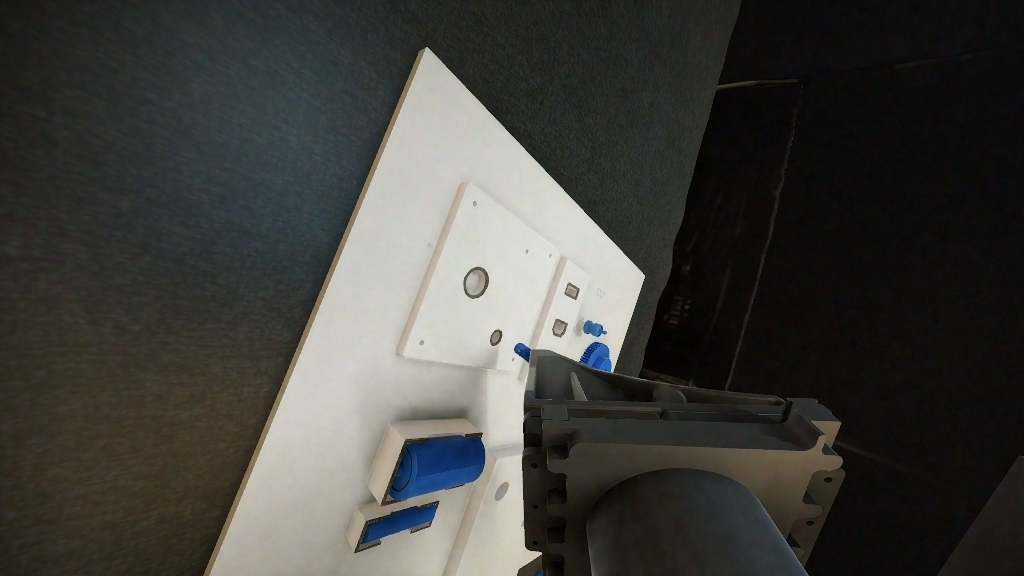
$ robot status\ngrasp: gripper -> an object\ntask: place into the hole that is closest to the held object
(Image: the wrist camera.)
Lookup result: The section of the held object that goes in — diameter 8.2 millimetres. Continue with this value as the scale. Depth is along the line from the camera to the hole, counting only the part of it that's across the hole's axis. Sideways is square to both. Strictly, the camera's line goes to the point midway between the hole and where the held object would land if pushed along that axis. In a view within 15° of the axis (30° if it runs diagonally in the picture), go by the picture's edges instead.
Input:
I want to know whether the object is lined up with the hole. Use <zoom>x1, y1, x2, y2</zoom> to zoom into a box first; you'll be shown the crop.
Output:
<zoom>470, 300, 570, 400</zoom>
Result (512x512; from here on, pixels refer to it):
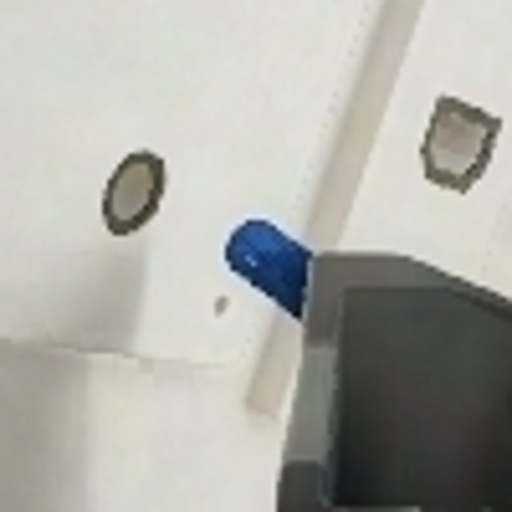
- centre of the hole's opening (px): (134, 192)
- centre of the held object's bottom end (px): (249, 245)
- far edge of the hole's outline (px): (152, 201)
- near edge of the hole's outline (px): (116, 184)
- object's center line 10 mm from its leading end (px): (293, 277)
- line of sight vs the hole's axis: 48.8°
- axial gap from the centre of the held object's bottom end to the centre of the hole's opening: 2.3 cm
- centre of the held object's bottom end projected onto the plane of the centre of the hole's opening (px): (135, 192)
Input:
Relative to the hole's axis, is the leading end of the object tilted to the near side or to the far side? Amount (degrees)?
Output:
far side, 9.1°
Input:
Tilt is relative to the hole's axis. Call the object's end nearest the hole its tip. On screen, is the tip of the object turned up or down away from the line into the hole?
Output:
up
